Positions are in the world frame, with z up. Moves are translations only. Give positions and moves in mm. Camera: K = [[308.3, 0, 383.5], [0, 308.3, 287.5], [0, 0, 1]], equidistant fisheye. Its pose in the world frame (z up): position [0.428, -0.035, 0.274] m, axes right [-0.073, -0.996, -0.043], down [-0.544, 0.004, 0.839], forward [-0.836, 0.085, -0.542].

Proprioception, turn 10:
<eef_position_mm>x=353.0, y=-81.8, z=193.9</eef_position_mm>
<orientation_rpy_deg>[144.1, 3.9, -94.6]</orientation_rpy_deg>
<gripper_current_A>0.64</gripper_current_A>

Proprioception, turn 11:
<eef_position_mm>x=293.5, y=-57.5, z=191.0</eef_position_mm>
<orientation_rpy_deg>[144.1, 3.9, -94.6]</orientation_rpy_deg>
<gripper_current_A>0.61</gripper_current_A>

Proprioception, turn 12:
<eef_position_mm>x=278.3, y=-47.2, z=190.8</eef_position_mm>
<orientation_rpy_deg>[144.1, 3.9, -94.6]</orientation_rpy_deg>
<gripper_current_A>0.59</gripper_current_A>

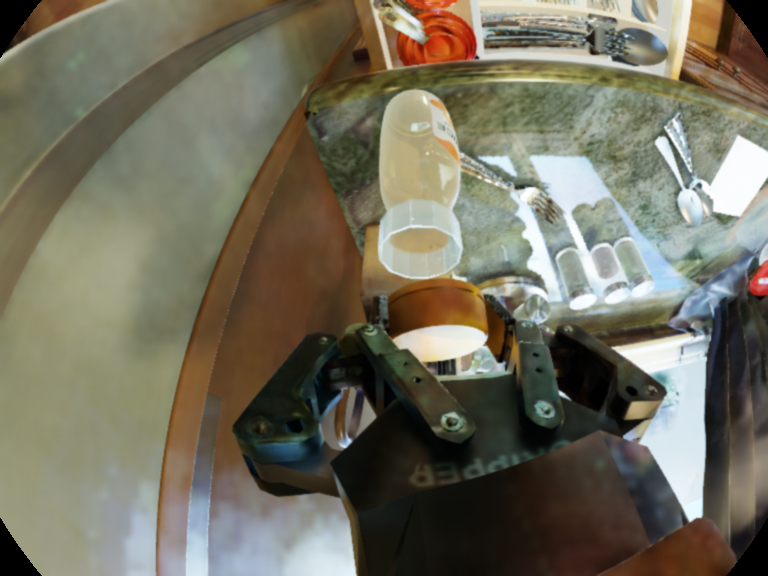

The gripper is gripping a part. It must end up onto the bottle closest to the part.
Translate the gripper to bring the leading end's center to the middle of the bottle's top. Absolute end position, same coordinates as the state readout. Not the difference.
x=288.1, y=-40.0, z=164.1
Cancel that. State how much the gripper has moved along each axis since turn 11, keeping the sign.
x=-15.2, y=10.3, z=-0.2
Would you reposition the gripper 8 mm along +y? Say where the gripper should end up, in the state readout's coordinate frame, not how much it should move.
x=278.3, y=-39.2, z=190.8
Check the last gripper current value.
0.59 A
